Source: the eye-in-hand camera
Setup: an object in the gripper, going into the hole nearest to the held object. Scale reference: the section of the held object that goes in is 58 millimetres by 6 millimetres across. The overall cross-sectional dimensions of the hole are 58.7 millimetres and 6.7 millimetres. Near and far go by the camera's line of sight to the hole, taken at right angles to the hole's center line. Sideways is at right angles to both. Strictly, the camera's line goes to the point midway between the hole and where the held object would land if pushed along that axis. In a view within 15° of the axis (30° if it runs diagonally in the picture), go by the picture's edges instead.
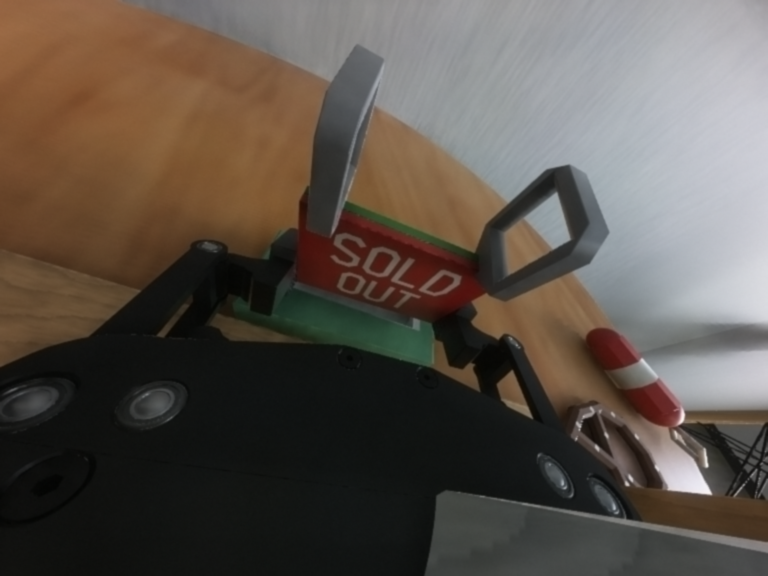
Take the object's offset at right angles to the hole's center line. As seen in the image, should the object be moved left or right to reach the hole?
Left
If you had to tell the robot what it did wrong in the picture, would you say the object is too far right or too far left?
I'd say it's too far right.
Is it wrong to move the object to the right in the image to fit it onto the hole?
Yes
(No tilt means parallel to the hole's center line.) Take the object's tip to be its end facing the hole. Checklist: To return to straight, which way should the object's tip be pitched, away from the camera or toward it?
The tip should be pitched 9° toward the camera.
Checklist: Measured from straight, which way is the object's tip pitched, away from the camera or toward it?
The tip is pitched 9° away from the camera.
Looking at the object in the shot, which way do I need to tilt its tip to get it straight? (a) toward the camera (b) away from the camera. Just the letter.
a
